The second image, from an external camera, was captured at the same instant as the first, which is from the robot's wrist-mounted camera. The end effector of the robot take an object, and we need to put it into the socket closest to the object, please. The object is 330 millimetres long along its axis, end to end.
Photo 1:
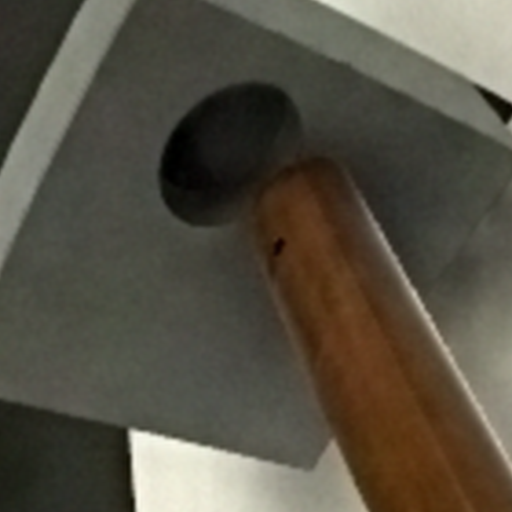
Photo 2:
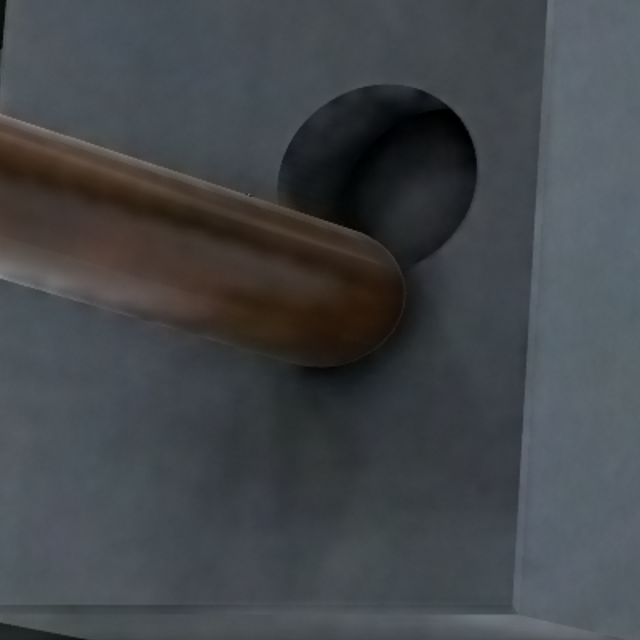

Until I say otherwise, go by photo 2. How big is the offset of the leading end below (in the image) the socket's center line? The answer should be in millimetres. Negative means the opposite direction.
11.4
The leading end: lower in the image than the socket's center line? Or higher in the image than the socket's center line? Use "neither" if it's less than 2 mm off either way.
Lower
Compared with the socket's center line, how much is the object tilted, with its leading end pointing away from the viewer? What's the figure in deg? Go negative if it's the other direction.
1
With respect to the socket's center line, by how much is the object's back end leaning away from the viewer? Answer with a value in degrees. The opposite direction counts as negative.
-1
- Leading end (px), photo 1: x=296, y=202
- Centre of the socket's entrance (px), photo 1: x=230, y=156
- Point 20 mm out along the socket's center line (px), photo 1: x=256, y=230
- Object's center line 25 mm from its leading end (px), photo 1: x=343, y=300
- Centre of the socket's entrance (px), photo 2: x=375, y=179
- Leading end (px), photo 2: x=339, y=301
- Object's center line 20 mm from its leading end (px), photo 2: x=213, y=263
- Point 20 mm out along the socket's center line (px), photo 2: x=249, y=134
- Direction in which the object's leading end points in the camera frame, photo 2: [0.55, 0.20, 0.81]
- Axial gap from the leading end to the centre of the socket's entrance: 1.4 mm
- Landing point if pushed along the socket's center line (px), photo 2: x=347, y=304
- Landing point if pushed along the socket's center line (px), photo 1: x=294, y=198
